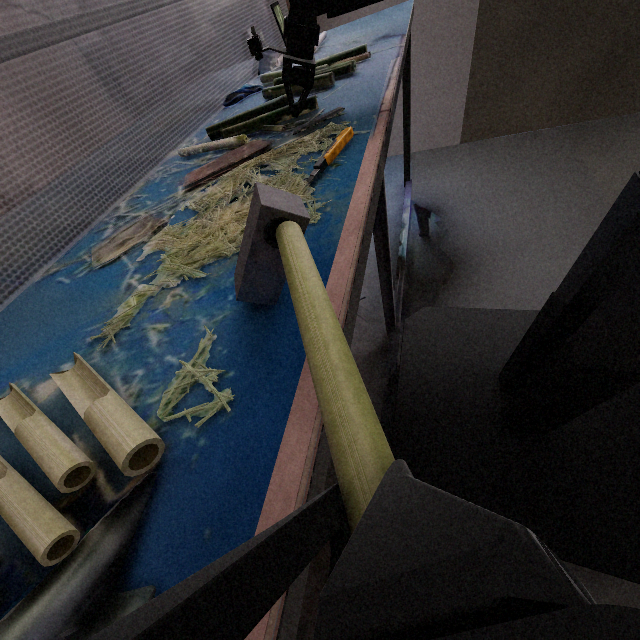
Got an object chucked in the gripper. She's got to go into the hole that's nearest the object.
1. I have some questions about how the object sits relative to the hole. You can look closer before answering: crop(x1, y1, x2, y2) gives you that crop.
crop(250, 190, 370, 310)
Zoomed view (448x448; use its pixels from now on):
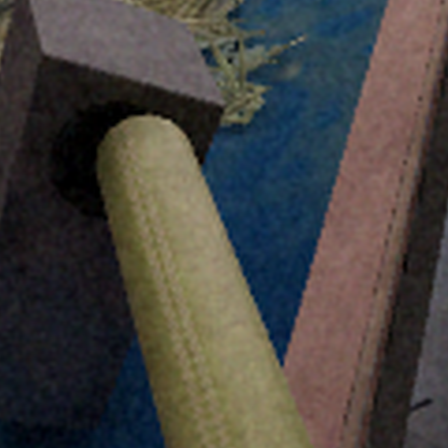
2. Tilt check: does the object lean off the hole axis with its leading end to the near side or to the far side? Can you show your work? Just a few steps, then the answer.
If it were straight, the object would be seen about 32° from end-on
It's seen about 28° from end-on
Its back end leans 32 - 28 = 4° to the near side, so its leading end points to the far side
=> Far side
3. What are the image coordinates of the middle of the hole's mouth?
[114, 163]
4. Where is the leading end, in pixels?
[145, 162]
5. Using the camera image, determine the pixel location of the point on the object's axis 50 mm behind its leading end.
[187, 292]
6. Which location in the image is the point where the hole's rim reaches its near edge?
[97, 111]
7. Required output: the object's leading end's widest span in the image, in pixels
98 px
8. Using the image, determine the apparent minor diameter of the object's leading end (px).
91 px
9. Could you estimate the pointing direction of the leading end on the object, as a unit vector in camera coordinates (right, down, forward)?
[-0.24, -0.70, 0.68]
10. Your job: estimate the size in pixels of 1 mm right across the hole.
4.5
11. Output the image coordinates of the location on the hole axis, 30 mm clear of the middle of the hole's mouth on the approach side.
[138, 241]
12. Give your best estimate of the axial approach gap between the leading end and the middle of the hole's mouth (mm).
3.9 mm
